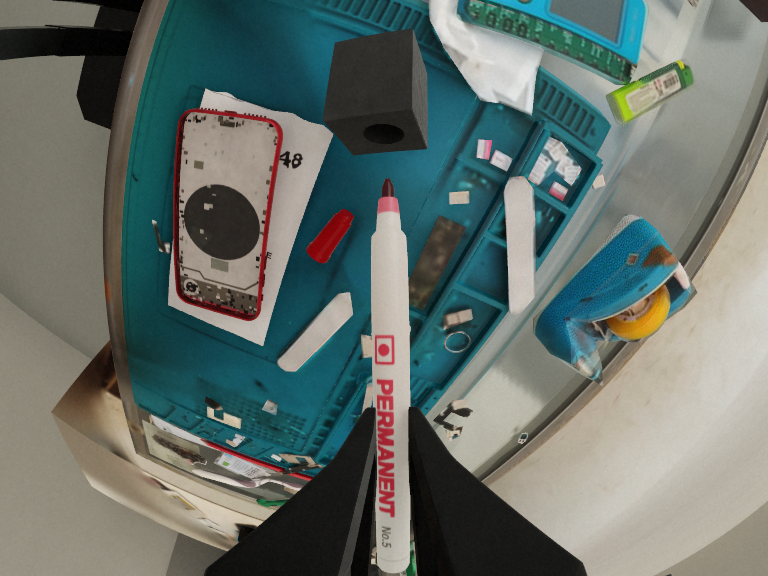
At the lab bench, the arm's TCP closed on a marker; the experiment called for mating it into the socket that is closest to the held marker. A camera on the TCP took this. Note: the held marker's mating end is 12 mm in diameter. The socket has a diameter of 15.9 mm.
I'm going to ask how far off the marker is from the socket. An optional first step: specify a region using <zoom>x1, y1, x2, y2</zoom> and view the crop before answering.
<zoom>280, 70, 490, 280</zoom>
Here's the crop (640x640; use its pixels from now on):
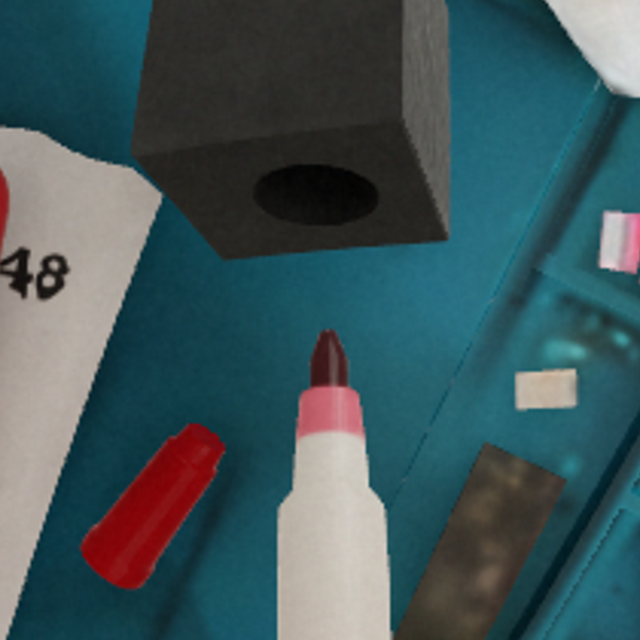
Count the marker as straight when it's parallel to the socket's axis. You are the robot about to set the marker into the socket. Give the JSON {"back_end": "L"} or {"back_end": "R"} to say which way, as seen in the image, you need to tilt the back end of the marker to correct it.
{"back_end": "L"}
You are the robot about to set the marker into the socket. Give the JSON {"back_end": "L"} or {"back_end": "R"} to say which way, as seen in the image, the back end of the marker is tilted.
{"back_end": "R"}
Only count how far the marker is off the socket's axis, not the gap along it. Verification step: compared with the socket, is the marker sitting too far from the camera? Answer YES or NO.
NO
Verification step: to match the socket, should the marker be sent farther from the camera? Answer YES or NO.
YES
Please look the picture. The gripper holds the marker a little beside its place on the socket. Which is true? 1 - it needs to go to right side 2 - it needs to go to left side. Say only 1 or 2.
2
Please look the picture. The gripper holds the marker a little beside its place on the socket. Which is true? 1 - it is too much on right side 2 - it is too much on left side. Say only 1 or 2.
1
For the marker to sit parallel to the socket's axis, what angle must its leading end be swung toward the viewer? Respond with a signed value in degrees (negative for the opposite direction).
2
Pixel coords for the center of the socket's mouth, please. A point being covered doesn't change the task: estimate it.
(315, 196)
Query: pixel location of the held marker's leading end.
(328, 329)
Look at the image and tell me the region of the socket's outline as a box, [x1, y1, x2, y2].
[252, 164, 379, 225]
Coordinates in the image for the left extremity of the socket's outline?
(252, 194)
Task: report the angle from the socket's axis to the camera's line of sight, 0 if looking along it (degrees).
60°
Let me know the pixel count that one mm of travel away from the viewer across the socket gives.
3.8
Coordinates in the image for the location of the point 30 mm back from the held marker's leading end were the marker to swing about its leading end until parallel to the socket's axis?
(315, 583)
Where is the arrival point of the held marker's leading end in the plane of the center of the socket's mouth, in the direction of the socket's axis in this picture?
(335, 179)
